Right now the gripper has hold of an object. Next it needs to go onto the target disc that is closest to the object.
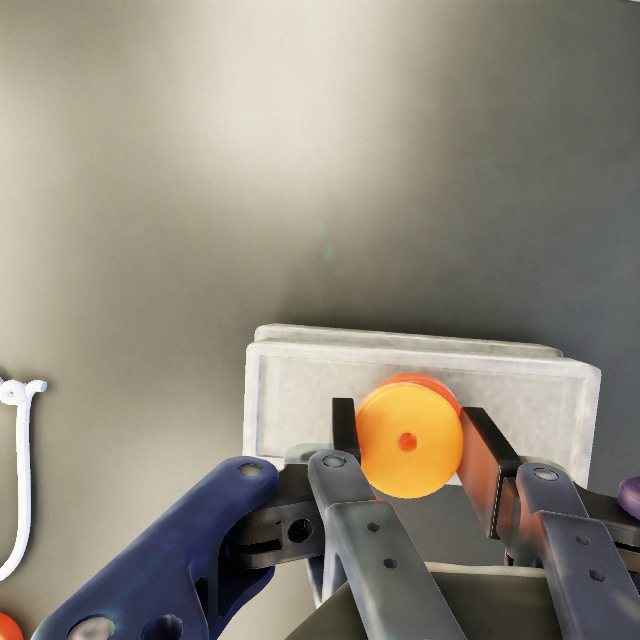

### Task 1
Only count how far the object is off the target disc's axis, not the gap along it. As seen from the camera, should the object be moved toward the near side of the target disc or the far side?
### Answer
far
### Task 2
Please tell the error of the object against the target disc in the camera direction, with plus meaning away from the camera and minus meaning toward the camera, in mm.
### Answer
-2.4 mm
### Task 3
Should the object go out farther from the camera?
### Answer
Yes
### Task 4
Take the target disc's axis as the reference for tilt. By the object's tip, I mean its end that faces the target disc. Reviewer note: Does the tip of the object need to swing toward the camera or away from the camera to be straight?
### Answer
The tip needs to swing 8° toward the camera.
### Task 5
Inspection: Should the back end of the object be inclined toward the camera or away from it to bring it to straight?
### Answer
The back end should be inclined 8° away from the camera.
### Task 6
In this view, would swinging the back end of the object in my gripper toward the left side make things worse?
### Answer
No
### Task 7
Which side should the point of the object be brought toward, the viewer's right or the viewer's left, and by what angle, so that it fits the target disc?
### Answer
The viewer's right, 7°
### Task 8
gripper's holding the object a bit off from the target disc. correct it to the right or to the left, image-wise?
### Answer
to the right
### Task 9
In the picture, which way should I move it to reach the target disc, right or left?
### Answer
right
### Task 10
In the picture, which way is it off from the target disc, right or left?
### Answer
left
